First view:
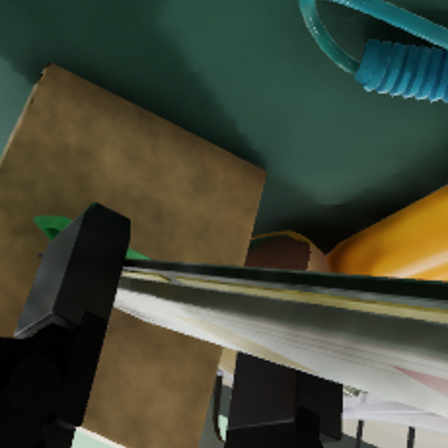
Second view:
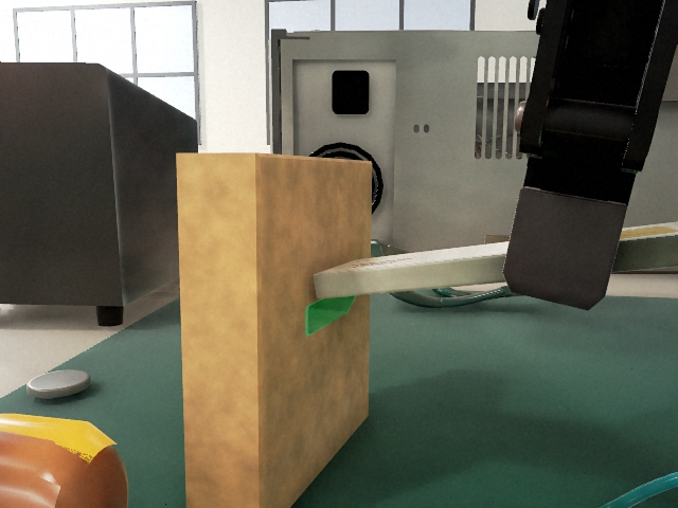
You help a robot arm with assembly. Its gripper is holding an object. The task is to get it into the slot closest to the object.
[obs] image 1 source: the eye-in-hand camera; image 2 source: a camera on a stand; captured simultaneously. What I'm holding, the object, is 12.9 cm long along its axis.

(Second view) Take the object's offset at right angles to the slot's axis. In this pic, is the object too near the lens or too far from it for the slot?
Too near
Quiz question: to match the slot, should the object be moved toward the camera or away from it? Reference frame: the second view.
Away from it
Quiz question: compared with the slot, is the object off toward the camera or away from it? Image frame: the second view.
Toward it
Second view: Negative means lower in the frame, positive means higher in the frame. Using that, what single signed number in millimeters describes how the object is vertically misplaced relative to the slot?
+7.9 mm
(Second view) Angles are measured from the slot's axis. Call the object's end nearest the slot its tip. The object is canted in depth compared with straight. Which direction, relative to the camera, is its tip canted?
Away from the camera
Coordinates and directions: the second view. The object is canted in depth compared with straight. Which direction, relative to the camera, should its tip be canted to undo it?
Toward the camera
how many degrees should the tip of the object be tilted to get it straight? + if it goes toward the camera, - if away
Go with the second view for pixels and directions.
+4°
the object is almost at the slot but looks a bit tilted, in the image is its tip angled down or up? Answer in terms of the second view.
its tip is angled down.
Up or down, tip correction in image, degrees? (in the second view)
Up 9°
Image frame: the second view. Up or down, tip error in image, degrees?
Down 9°
